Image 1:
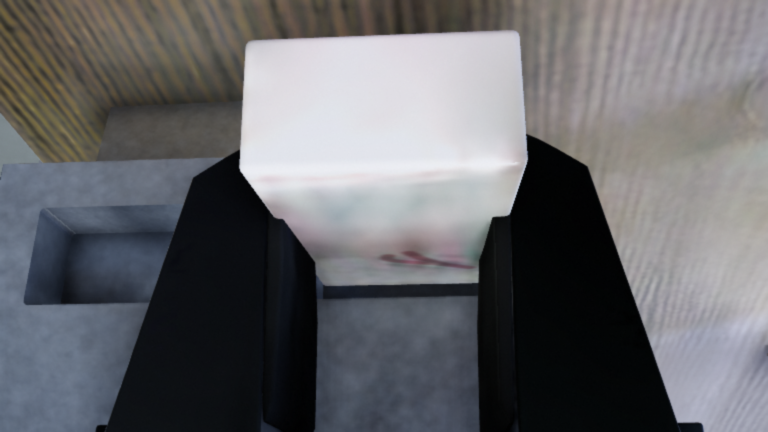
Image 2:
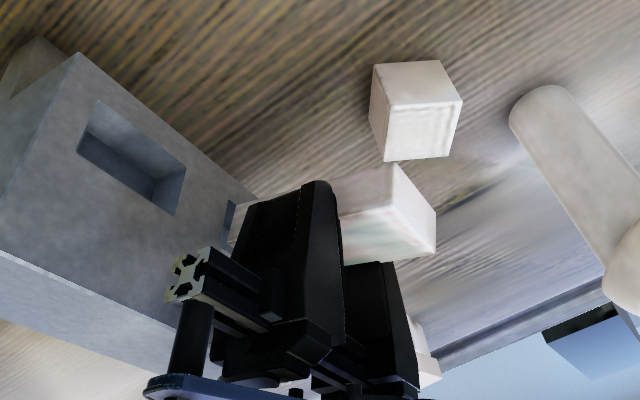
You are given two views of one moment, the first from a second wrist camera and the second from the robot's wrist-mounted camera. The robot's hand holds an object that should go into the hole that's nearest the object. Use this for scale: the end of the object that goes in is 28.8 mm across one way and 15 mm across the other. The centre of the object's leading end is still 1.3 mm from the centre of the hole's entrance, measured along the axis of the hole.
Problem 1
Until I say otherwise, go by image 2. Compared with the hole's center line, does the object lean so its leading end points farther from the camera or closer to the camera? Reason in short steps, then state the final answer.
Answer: If it were straight, the object would be seen about 54° from end-on
It's seen about 50° from end-on
Its rear end leans 54 - 50 = 4° closer to the camera, so its leading end points farther from the camera
Answer: Farther

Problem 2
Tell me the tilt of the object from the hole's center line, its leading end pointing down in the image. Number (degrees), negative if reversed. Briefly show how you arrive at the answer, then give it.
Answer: Leading end at [258, 243]
50 mm back along its center line: [387, 215]
If it were straight, that would be at [387, 201]
The difference has a component of 13.4 px down in the image
At about 3.36 px/mm, that's 13.4 / 3.36 = 4.0 mm
Its rear end leans asin(4.0 / 50) = 5° that way, so its leading end points up in the image
Answer: -5
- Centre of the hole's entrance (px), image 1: [405, 246]
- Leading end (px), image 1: [404, 243]
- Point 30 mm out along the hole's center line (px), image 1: [398, 172]
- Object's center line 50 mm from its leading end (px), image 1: [387, 134]
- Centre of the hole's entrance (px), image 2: [255, 244]
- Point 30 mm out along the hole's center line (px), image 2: [328, 220]
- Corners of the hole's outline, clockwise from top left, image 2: [228, 198], [285, 242], [281, 287], [219, 246]
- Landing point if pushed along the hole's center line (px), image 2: [255, 244]
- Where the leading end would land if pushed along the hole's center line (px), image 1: [404, 246]

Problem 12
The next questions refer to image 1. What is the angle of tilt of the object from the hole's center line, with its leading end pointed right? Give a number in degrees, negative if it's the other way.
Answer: 1
